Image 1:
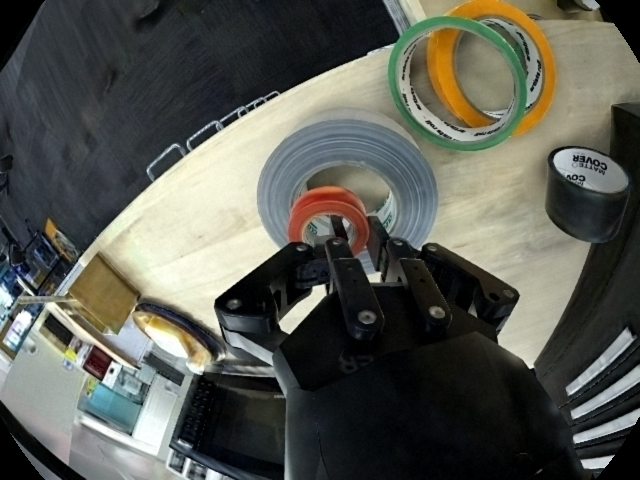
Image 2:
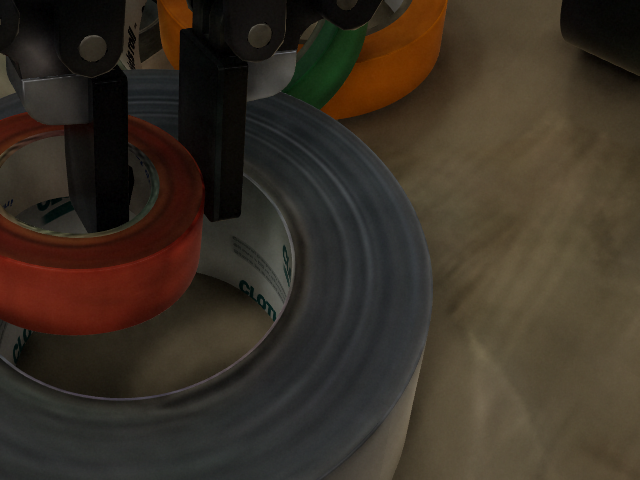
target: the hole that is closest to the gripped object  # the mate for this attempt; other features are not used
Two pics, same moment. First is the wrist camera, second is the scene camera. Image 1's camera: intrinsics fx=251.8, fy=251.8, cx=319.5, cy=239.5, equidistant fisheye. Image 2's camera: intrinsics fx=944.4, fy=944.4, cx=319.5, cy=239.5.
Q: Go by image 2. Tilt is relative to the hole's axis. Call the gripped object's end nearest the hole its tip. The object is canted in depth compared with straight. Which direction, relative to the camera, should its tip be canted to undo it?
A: Away from the camera
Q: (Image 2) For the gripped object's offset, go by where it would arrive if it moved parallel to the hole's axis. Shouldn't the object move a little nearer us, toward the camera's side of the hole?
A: No
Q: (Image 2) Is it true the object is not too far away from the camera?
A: Yes
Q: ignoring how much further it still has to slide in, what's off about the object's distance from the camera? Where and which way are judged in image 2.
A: it's too close
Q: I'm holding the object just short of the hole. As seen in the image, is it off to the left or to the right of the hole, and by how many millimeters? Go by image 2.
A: To the left, 11.6 mm
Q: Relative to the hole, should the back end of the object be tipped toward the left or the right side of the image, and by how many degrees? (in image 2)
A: Toward the left side, 9 degrees
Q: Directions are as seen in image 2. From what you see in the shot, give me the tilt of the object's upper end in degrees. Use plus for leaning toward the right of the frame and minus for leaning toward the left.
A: 9°
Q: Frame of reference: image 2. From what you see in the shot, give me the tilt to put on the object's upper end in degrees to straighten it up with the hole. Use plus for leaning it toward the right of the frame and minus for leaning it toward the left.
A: -9°
